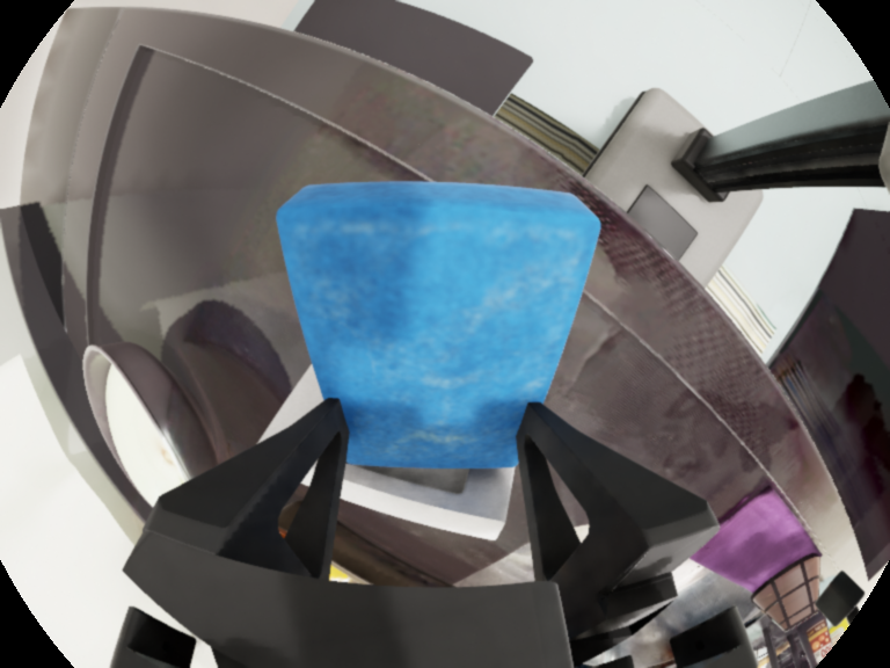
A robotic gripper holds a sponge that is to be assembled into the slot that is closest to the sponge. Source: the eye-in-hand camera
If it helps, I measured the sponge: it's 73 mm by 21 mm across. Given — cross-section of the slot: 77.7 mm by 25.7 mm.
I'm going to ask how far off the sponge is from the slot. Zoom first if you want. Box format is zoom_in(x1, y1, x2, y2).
zoom_in(70, 20, 610, 560)
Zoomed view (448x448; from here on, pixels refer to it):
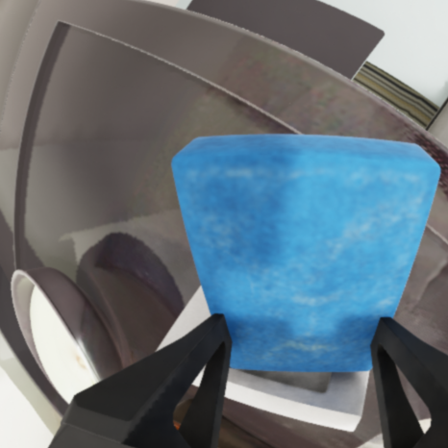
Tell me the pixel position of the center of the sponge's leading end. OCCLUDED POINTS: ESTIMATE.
(300,356)
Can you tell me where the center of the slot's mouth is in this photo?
(262,356)
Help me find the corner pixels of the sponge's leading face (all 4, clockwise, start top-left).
(235,337), (366,340), (371,372), (229,369)
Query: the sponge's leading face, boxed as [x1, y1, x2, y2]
[229, 337, 371, 372]
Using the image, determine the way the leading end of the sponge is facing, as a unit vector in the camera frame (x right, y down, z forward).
[-0.04, 0.76, 0.65]
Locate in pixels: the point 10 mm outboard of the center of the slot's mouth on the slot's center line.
(260,346)
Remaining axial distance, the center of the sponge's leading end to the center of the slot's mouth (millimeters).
7.5 mm
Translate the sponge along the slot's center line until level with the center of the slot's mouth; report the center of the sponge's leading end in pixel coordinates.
(300,362)
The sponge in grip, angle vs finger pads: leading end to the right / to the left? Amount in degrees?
0 degrees
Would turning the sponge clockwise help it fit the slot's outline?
Yes.
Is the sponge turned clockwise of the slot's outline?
No.
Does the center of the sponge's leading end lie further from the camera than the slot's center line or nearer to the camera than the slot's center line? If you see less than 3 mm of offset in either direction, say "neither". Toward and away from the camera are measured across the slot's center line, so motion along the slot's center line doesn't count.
nearer
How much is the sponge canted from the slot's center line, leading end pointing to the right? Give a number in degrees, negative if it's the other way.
-1
